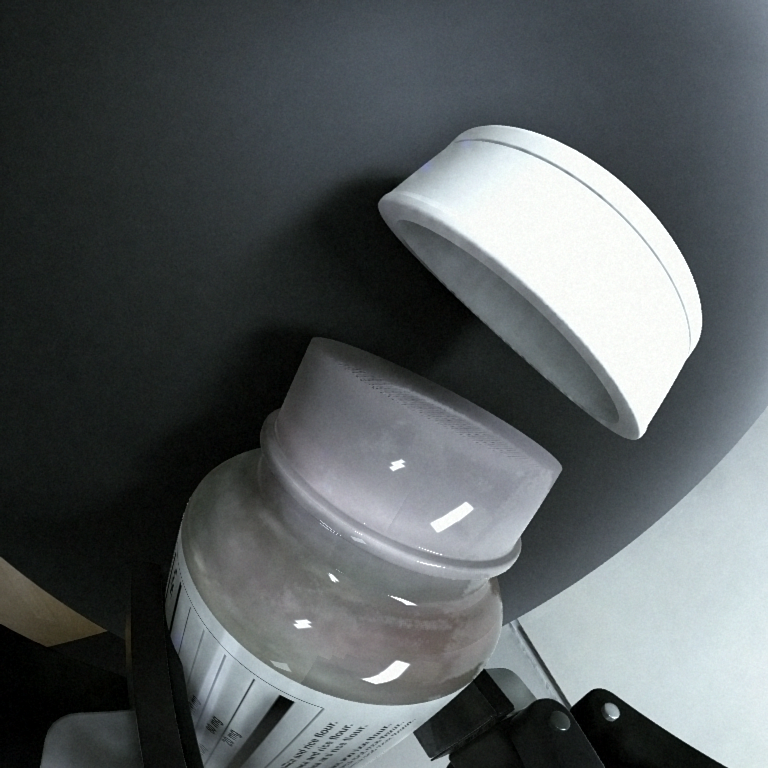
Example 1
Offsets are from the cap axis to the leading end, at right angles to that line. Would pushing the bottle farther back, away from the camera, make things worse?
Yes
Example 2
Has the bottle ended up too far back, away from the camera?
Yes
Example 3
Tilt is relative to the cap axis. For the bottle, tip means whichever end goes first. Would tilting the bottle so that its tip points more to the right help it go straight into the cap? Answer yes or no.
yes
